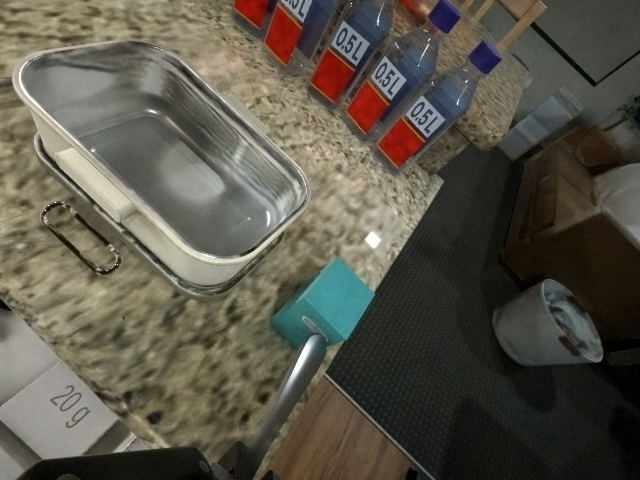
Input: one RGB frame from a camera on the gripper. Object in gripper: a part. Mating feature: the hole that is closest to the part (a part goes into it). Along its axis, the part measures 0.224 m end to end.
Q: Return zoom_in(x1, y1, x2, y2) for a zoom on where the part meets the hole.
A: zoom_in(240, 300, 380, 440)
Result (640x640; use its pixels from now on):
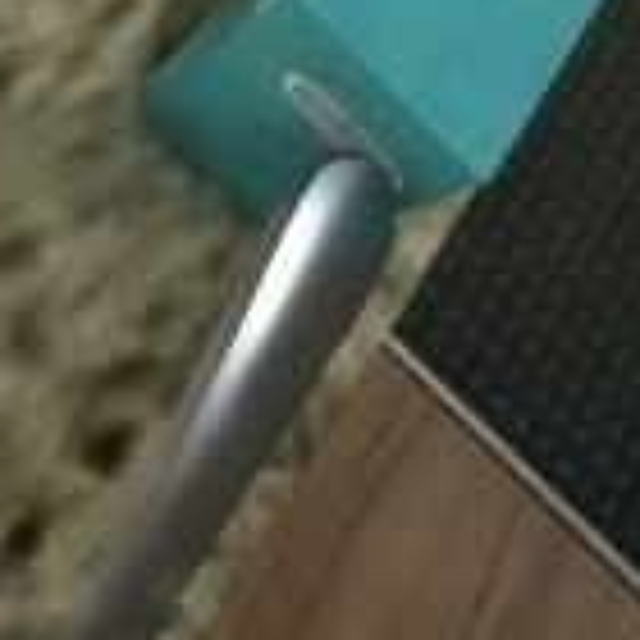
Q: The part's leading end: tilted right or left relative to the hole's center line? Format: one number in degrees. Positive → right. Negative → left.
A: -3
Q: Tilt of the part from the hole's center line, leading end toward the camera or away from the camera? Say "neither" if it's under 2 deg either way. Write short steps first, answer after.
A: If it were straight, the part would be seen about 62° from end-on
It's seen about 49° from end-on
Its back end leans 62 - 49 = 13° toward the camera, so its leading end points away from the camera
Answer: Away
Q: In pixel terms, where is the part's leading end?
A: (372, 163)
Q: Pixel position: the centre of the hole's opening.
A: (342, 132)
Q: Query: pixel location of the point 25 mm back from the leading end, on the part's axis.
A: (303, 282)
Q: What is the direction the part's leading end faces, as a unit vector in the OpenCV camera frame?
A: [0.40, -0.41, 0.82]
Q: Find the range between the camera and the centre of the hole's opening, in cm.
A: 22.9 cm
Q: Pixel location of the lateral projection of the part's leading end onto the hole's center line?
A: (338, 137)
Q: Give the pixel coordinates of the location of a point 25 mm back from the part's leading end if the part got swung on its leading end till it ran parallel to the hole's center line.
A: (282, 293)
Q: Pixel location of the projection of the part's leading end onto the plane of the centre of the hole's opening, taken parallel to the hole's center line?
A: (376, 157)
